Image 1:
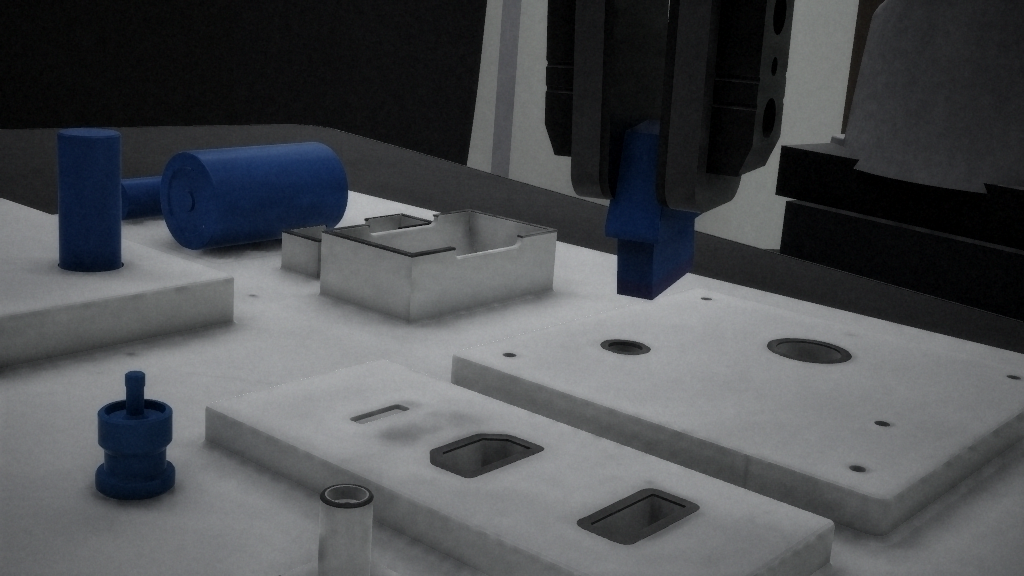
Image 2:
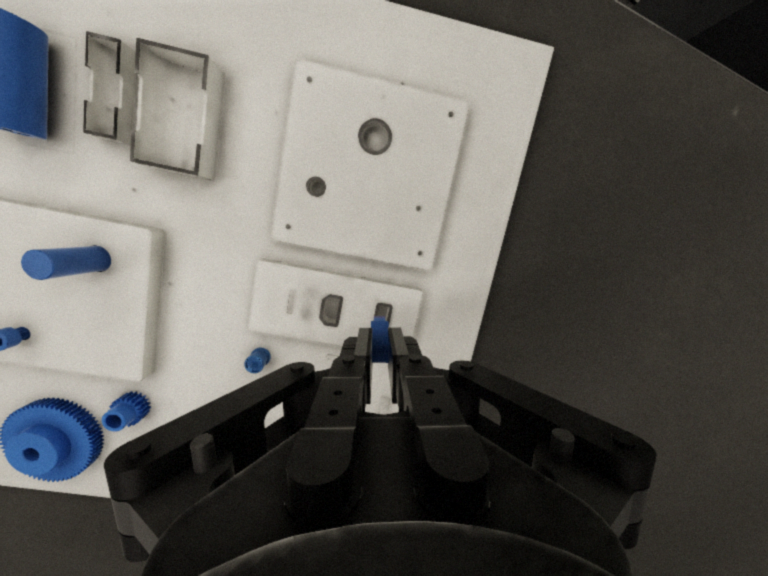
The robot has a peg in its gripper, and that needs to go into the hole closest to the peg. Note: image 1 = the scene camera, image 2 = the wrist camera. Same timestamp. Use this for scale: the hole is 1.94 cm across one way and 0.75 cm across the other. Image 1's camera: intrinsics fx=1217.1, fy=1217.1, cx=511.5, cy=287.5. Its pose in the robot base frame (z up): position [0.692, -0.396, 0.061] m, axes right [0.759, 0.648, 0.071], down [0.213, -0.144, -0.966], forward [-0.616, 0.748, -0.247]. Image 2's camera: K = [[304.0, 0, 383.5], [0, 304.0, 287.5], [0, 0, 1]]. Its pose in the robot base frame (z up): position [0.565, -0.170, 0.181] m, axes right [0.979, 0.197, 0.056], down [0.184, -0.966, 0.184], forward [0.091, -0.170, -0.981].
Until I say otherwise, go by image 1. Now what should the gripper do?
Tilt the peg's rear end 4° right and 6° to the far side, pivoting on its leading end. Turn it 11° clockwise, as seen from its rear end. Shift the peg 1.3 mm right and 6.2 mm to the near side. Then push it straight in.
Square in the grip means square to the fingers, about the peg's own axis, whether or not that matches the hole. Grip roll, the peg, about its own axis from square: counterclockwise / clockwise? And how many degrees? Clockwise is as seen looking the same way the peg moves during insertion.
0°
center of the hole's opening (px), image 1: (639, 514)
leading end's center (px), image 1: (656, 280)
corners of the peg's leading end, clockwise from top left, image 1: (616, 294), (659, 262), (693, 268), (652, 300)
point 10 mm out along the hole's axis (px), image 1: (644, 461)
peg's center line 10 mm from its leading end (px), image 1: (657, 224)
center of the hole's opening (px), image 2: (381, 319)
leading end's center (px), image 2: (379, 330)
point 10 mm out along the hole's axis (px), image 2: (382, 323)
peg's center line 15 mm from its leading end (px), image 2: (379, 343)
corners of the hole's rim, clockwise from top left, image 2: (379, 305), (389, 307), (384, 333), (374, 331)
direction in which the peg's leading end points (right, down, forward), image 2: [-0.03, -0.31, 0.95]
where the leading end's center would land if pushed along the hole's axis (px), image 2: (377, 312)
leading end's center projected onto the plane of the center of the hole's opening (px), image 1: (633, 499)
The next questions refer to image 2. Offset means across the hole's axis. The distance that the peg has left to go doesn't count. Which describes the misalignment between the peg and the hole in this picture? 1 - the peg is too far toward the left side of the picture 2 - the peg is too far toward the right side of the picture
1
